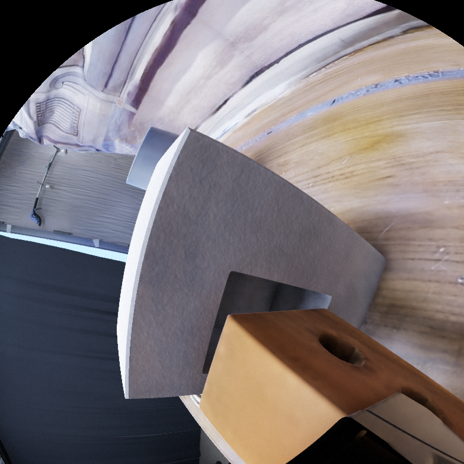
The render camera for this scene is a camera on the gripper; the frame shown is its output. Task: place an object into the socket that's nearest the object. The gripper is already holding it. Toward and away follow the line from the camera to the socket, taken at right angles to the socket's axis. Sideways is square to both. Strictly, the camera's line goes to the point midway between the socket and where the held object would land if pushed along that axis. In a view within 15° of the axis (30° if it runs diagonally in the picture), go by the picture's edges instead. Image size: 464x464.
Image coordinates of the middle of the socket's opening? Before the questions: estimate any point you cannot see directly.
(277, 330)
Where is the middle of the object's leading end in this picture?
(270, 350)
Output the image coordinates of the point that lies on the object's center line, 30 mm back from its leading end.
(337, 405)
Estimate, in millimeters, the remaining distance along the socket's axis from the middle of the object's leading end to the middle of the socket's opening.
9 mm
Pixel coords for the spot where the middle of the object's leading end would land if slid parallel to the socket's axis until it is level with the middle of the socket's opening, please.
(255, 338)
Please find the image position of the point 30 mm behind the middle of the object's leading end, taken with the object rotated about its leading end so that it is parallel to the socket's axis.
(335, 402)
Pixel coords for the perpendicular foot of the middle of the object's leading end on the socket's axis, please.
(292, 340)
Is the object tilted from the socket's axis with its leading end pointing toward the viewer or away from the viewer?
toward
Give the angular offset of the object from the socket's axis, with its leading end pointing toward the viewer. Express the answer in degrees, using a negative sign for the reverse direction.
12.7
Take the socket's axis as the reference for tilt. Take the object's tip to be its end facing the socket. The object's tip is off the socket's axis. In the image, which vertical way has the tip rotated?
Up
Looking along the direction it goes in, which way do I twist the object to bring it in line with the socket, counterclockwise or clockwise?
Twist it 2.7° clockwise.
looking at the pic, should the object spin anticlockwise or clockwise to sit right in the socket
clockwise
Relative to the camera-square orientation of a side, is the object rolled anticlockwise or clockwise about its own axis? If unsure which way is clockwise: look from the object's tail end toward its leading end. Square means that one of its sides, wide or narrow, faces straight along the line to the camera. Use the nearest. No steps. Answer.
anticlockwise
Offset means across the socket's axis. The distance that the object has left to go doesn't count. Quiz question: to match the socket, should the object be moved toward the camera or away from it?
Away from it
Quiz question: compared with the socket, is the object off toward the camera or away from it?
Toward it
